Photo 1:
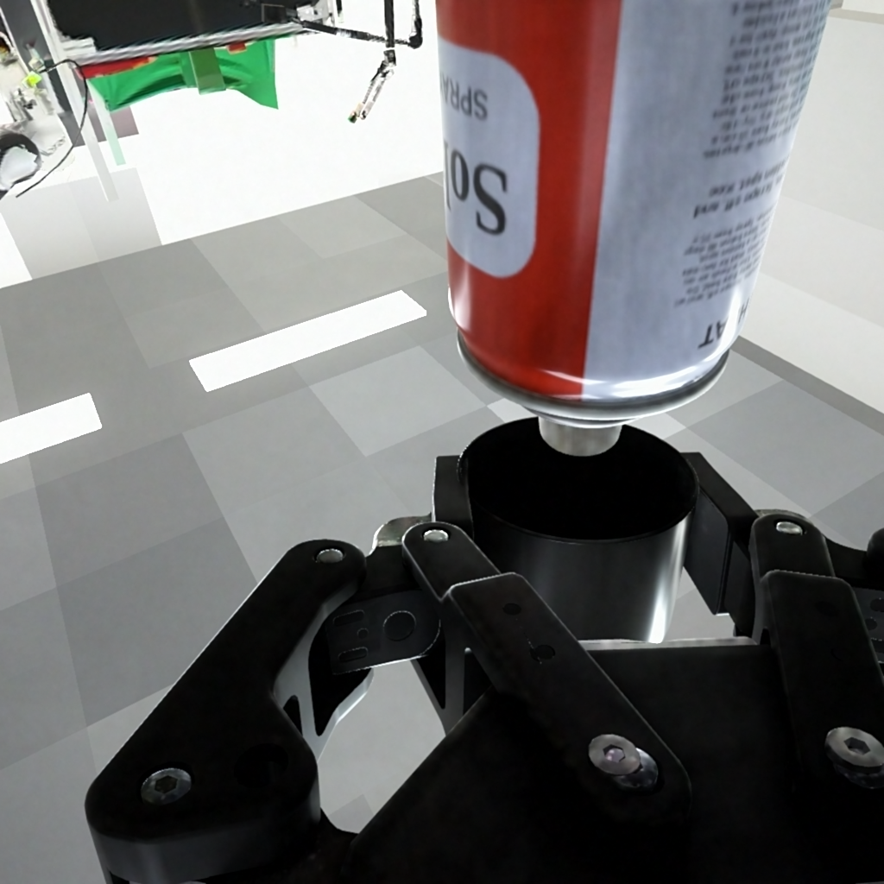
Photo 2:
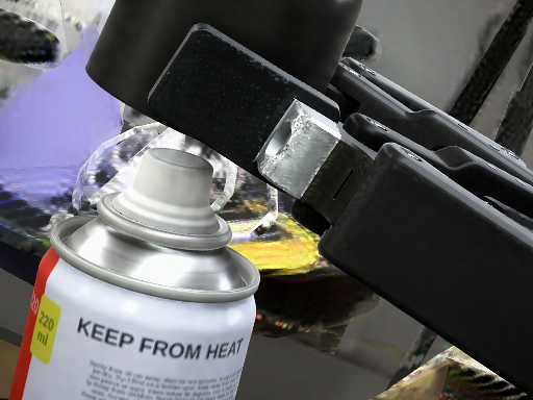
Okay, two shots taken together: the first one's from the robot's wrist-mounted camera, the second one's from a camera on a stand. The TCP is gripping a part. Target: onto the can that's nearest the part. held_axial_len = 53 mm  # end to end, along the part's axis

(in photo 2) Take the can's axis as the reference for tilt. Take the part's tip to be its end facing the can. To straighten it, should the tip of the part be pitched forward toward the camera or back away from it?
The tip should be pitched back away from the camera.
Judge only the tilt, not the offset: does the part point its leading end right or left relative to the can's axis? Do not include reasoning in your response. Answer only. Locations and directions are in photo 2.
Left
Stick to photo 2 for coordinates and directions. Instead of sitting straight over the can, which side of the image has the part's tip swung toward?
Left
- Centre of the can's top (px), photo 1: [579, 432]
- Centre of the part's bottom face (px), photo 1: [575, 468]
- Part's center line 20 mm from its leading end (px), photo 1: [568, 540]
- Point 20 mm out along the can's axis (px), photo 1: [572, 498]
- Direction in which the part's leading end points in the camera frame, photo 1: [-0.02, -0.87, -0.50]
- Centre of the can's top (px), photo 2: [179, 158]
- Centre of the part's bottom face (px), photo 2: [190, 114]
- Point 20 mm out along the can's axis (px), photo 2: [199, 75]
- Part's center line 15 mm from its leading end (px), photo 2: [216, 55]
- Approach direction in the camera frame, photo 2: [-0.24, 0.94, 0.25]
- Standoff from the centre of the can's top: 10.7 mm
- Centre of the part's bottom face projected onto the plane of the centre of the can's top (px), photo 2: [179, 157]
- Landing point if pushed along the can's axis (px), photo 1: [578, 432]
